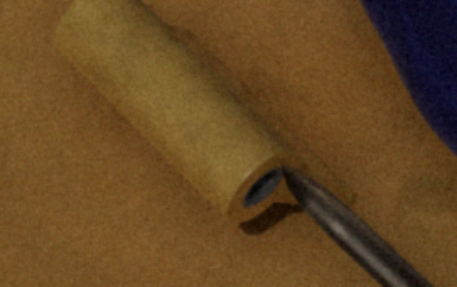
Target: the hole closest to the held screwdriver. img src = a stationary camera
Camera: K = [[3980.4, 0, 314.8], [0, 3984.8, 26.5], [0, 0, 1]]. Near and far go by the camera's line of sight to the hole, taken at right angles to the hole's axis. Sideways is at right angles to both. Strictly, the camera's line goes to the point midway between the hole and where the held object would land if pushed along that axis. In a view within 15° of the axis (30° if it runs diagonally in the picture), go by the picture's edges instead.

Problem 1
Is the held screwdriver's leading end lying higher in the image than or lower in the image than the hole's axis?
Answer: higher
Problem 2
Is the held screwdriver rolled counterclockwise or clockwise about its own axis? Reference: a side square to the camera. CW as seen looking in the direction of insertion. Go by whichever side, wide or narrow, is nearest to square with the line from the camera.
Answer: counterclockwise
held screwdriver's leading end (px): [282, 166]
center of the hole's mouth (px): [263, 187]
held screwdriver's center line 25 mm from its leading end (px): [382, 266]
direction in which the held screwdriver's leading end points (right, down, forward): [-0.65, -0.63, 0.42]
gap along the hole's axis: 0.3 mm
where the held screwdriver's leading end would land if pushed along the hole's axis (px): [281, 165]
